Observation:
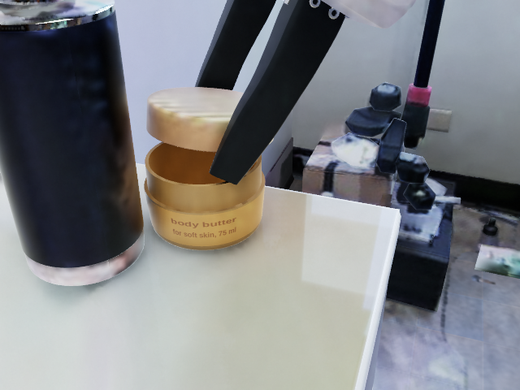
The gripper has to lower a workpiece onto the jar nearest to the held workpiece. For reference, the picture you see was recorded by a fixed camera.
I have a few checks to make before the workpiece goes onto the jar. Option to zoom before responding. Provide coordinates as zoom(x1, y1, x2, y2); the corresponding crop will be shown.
zoom(50, 30, 300, 280)
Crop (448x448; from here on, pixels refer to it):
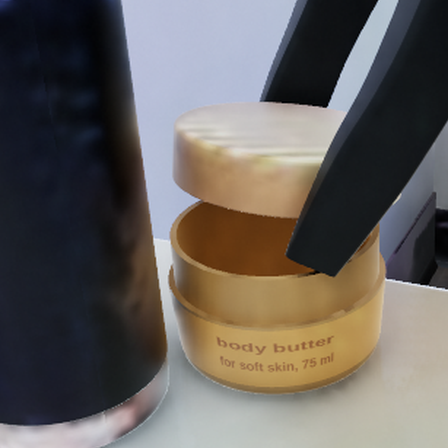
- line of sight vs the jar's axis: 63 degrees
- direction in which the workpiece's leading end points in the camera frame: [-0.11, 0.92, 0.39]
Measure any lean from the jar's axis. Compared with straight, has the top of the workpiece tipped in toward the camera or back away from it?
It has tipped 8 degrees back away from the camera.
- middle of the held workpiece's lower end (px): [288, 181]
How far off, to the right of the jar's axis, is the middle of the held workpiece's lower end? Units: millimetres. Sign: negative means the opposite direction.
+4.8
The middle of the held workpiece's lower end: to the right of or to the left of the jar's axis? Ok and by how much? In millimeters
right, 4.8 mm
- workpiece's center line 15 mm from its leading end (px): [291, 135]
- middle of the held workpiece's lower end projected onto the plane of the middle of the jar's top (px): [289, 211]
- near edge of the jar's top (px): [277, 280]
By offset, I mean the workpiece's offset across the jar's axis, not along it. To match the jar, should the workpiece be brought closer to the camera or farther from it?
Closer
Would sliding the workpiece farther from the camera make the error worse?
Yes
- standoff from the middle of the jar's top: 10.5 mm
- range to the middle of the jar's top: 31.1 cm
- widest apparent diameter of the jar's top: 210 px
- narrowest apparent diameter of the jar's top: 97 px
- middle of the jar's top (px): [275, 227]
